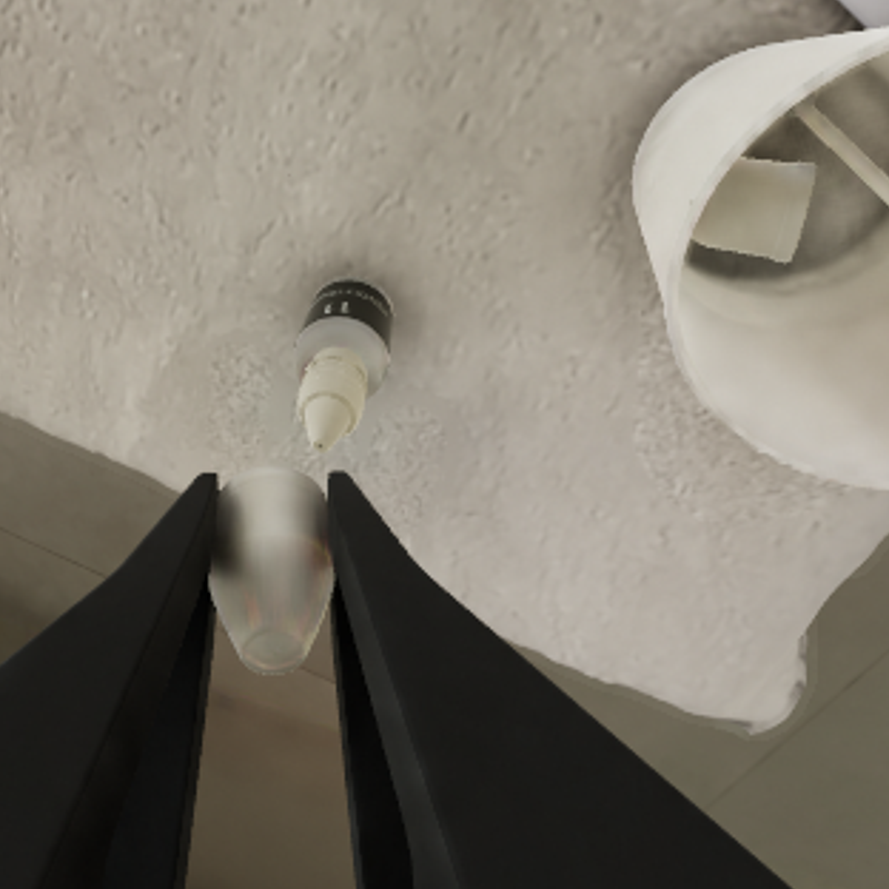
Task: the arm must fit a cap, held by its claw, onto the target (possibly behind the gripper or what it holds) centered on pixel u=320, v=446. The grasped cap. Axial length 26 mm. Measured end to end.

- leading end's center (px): (270, 511)
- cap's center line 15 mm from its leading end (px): (272, 585)
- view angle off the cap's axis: 43°
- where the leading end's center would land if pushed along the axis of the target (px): (291, 451)

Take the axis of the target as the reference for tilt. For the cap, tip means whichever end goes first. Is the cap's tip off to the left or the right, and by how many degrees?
The left, 15°

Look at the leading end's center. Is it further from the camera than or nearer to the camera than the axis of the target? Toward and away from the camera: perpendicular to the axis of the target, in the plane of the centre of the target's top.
further

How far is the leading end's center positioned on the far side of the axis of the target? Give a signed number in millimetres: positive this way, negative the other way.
+4

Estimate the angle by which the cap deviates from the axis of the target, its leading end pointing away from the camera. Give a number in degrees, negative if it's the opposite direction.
+5

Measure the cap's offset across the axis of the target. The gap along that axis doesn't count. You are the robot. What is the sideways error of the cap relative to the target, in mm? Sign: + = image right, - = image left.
-5 mm

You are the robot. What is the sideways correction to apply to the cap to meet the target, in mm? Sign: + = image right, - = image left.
+5 mm
